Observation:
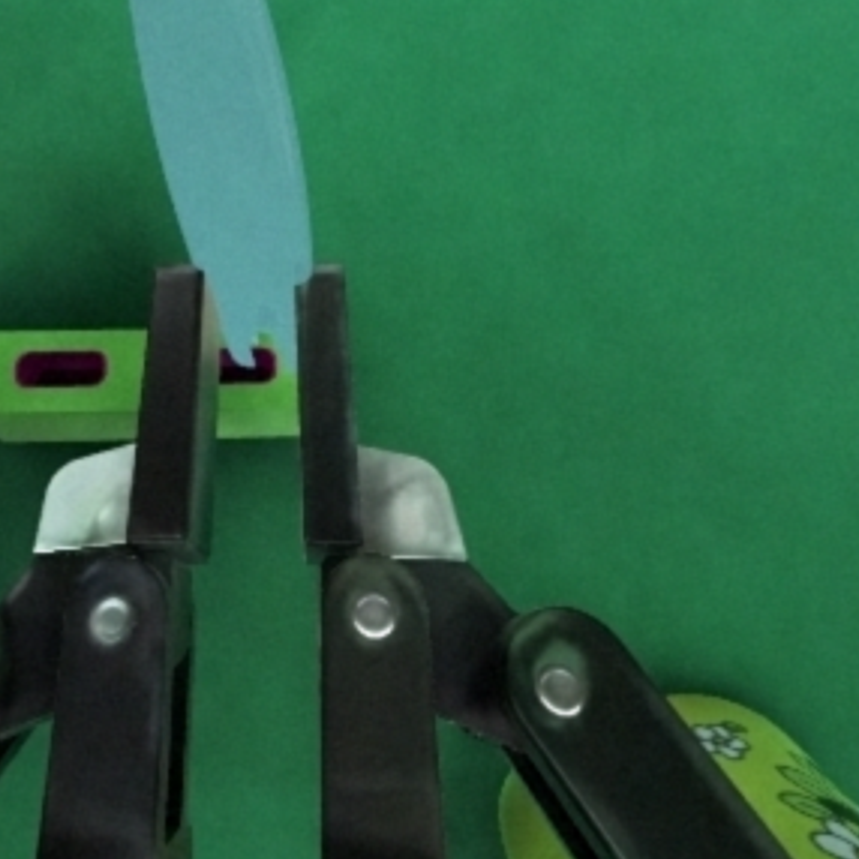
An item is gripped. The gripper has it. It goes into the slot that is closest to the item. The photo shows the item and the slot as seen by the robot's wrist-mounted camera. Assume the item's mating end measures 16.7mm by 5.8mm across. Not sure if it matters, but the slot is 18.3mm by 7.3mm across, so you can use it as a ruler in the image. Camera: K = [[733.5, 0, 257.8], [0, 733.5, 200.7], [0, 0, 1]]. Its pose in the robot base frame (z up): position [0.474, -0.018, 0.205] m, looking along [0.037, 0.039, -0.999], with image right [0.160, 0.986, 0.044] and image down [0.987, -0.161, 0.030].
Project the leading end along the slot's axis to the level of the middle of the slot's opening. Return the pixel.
(270, 369)
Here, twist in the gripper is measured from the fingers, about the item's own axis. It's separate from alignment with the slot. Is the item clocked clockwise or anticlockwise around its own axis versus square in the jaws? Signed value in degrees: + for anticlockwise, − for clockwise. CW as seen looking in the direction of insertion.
-10
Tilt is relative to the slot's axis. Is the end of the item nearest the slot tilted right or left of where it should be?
right
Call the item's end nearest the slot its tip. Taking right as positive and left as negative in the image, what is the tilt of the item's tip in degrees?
5°
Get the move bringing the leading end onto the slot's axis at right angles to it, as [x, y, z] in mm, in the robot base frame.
[-2.0, -8.1, -0.6]
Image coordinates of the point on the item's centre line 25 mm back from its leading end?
(264, 319)
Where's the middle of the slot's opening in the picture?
(231, 365)
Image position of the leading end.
(271, 356)
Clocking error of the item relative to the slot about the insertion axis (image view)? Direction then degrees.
CW 11 deg
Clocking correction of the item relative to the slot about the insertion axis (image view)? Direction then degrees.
CCW 11 deg
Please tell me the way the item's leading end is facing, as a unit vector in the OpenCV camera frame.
[0.07, 0.44, 0.89]
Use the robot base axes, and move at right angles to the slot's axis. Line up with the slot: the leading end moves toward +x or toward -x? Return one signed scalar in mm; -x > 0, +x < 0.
2.0
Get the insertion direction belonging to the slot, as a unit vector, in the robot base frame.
[0.48, -0.06, -0.88]
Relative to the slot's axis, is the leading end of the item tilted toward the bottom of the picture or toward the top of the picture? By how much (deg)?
1 degree up
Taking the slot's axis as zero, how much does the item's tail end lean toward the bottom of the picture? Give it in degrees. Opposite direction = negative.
1
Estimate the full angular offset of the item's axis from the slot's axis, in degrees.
5
